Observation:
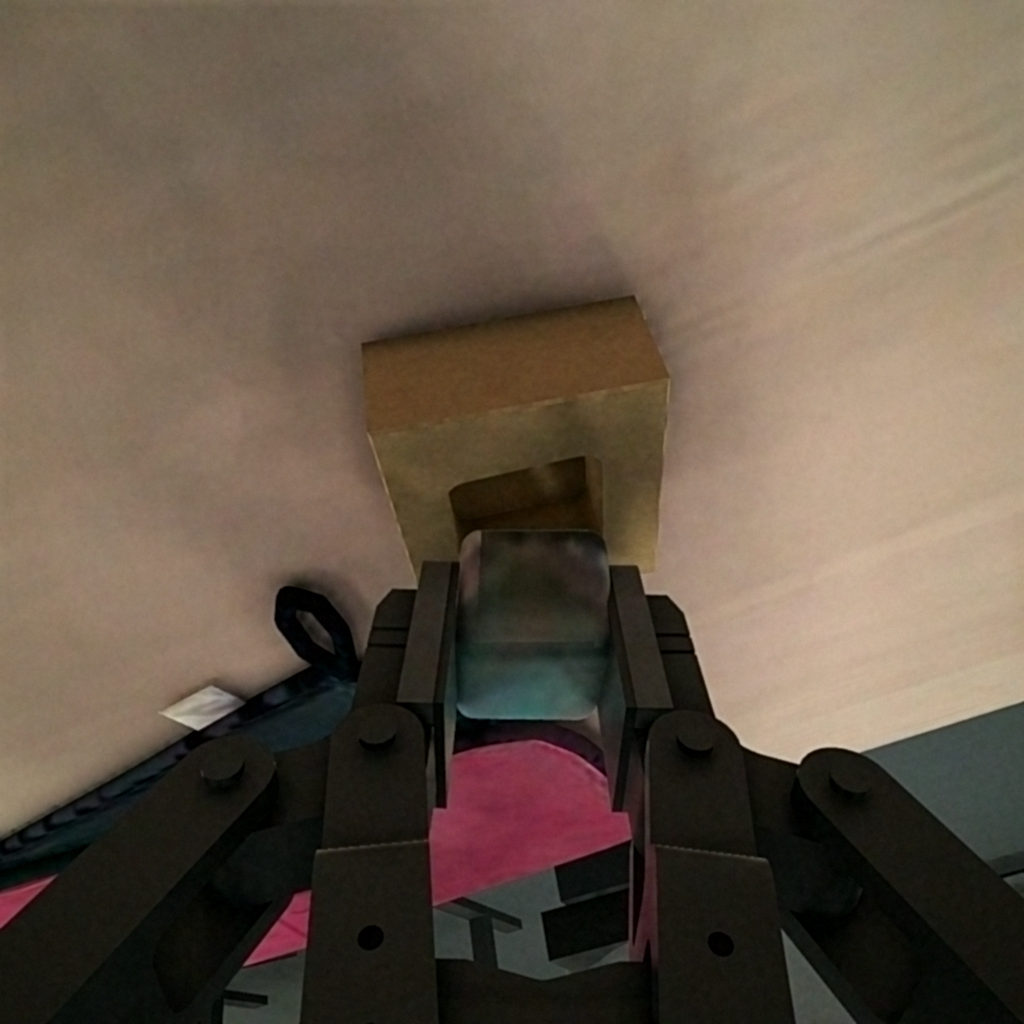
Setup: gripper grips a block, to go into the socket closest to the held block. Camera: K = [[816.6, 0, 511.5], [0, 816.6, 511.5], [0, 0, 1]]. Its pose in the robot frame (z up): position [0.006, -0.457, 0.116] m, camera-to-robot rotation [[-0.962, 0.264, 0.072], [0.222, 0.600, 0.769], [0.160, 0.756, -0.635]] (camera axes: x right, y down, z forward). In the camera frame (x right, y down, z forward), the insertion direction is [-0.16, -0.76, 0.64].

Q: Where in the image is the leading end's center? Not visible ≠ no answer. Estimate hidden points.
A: x=529, y=566
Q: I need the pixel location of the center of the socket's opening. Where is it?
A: x=528, y=521
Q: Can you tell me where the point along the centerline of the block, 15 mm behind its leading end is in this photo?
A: x=530, y=635
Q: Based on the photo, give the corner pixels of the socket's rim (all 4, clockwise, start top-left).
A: x=439, y=481, x=602, y=452, x=603, y=555, x=463, y=581
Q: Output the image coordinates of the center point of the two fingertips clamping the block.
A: x=528, y=626
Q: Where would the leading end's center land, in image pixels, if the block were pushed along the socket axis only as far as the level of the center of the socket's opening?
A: x=525, y=547
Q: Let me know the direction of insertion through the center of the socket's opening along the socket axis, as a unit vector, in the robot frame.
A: [0.00, 0.00, -1.00]
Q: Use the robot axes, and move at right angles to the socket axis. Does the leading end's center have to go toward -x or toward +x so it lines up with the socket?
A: -x
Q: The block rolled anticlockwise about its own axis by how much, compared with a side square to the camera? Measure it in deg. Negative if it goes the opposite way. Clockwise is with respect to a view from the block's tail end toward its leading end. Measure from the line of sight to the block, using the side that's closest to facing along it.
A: -4
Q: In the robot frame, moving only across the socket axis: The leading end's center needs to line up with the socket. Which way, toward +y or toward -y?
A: -y
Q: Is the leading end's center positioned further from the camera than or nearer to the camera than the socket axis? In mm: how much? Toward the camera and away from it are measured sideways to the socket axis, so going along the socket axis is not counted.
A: 7.6 mm further
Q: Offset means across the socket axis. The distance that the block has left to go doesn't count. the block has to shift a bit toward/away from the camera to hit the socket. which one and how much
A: toward, 7.6 mm
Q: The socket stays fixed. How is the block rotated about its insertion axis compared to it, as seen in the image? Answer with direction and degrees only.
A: clockwise 8 degrees
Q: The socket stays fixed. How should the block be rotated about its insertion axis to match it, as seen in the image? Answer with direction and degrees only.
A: counterclockwise 8 degrees
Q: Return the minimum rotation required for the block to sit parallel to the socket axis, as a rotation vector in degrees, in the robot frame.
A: [-3, -9, 0]
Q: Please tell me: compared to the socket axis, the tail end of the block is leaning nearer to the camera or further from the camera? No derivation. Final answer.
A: nearer
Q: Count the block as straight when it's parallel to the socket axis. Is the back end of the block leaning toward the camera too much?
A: Yes
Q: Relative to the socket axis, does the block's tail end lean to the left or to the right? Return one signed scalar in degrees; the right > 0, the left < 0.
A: -10
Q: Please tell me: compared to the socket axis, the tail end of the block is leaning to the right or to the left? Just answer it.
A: left
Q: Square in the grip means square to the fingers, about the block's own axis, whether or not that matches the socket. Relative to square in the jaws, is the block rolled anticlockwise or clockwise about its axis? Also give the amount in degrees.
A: 1° clockwise
